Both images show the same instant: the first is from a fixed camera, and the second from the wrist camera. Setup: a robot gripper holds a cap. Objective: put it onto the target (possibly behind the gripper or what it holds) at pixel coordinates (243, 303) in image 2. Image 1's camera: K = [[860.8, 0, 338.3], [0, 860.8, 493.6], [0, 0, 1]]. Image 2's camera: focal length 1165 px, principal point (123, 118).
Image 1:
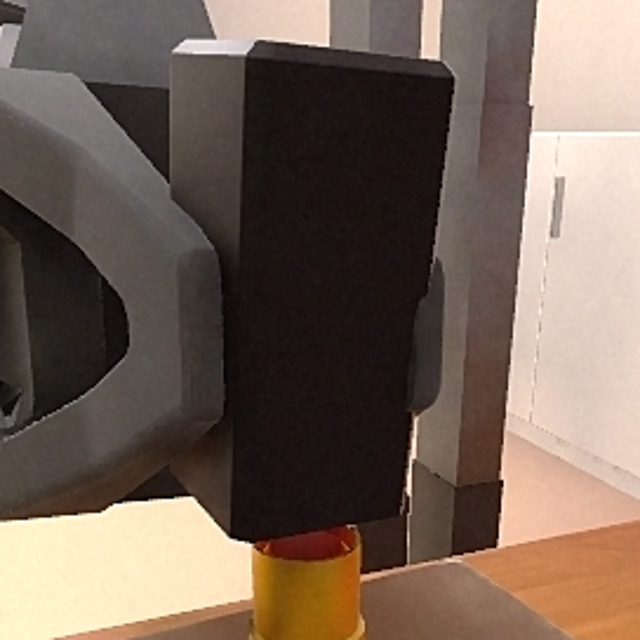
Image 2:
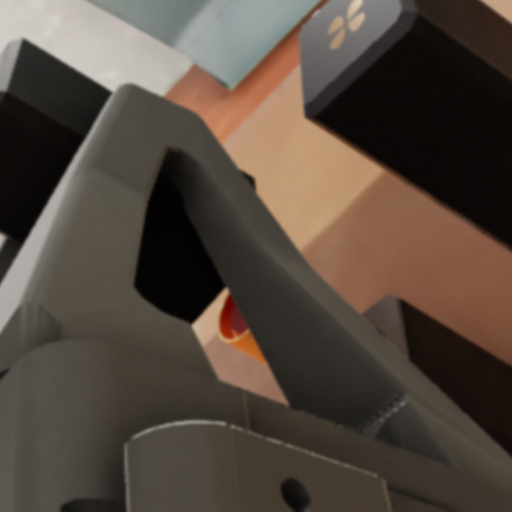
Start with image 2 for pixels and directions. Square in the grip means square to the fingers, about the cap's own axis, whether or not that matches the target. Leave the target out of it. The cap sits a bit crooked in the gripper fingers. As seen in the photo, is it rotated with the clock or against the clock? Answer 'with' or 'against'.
against

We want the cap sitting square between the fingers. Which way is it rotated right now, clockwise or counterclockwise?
Right now it's rotated counterclockwise, by 7.6°.

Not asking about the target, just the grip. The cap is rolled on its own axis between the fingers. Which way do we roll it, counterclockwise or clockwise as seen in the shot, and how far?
Clockwise, 7.6°

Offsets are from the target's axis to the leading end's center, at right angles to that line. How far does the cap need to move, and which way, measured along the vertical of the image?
5 mm toward the bottom

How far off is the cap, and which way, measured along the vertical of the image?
5 mm toward the top

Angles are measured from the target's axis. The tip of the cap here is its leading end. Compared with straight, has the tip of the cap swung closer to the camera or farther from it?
closer
